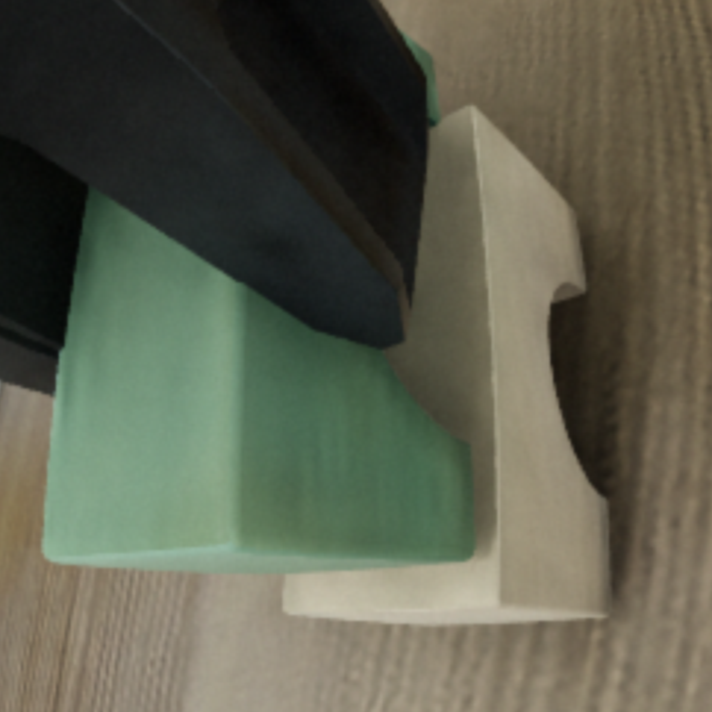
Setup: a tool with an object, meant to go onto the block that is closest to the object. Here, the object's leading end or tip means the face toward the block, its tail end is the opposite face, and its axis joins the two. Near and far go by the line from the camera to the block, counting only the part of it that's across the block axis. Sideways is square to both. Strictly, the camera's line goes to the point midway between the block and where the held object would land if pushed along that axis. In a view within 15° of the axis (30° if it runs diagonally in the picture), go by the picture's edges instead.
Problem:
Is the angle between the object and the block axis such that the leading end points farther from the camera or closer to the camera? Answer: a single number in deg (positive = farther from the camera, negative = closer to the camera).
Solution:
2.4

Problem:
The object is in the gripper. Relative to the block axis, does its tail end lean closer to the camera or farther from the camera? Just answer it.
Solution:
Closer

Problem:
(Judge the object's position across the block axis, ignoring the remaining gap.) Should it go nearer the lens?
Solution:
Yes

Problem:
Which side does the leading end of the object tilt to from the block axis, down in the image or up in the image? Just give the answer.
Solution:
Up

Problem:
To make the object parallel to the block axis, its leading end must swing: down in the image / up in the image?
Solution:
Down

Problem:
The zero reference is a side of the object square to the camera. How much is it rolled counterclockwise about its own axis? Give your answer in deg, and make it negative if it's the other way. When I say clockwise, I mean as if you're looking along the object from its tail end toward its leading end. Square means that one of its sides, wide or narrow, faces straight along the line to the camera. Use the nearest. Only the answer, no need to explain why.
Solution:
34.7

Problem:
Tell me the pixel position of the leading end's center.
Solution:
[354, 305]

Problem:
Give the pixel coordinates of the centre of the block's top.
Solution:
[383, 344]

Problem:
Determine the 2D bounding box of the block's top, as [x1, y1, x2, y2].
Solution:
[278, 97, 500, 616]

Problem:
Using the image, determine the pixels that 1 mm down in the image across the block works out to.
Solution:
8.5

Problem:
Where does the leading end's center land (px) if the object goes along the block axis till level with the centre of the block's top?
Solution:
[375, 317]
